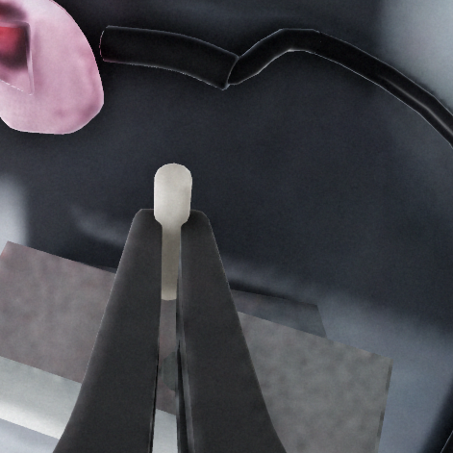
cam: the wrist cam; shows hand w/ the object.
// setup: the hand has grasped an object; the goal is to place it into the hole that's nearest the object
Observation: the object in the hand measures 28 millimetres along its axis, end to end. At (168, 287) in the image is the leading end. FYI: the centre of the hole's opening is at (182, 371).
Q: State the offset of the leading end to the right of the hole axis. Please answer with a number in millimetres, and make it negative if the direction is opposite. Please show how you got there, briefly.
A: Leading end at (168, 287), hole at (182, 371)
Gap along the axis ≈ 22.5 mm
Pushed straight in, it lands at (166, 349)
Its miss has a component of 16.2 px to the left
Scale that way ≈ 6.04 px/mm
Offset = 16.2 / 6.04 = 2.7 mm
So: -2.7
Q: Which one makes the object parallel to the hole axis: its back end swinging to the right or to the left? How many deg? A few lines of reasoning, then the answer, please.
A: Leading end at (168, 287)
20 mm back along its center line: (171, 212)
If it were straight, that would be at (169, 216)
The difference has a component of 2.0 px to the right
At about 7.79 px/mm, that's 2.0 / 7.79 = 0.3 mm
Its back end leans asin(0.3 / 20) = 1° that way, so its leading end points to the left
So: left, 1°
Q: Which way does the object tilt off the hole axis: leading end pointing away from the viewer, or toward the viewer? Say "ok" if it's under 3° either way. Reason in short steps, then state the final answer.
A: Leading end at (168, 287)
20 mm back along its center line: (171, 212)
If it were straight, that would be at (169, 216)
The difference has a component of 3.6 px away from the viewer
At about 6.68 px/mm, that's 3.6 / 6.68 = 0.5 mm
Its back end leans asin(0.5 / 20) = 1° that way, so its leading end points toward the viewer
So: ok
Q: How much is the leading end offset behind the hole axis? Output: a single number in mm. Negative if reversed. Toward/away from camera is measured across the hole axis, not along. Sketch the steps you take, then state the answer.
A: Leading end at (168, 287), hole at (182, 371)
Gap along the axis ≈ 22.5 mm
Pushed straight in, it lands at (166, 349)
Its miss has a component of 20.5 px away from the viewer
Scale that way ≈ 5.81 px/mm
Offset = 20.5 / 5.81 = 3.5 mm
So: 3.5
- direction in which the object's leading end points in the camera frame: [-0.01, 0.64, 0.77]
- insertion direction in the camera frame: [0.01, 0.62, 0.78]
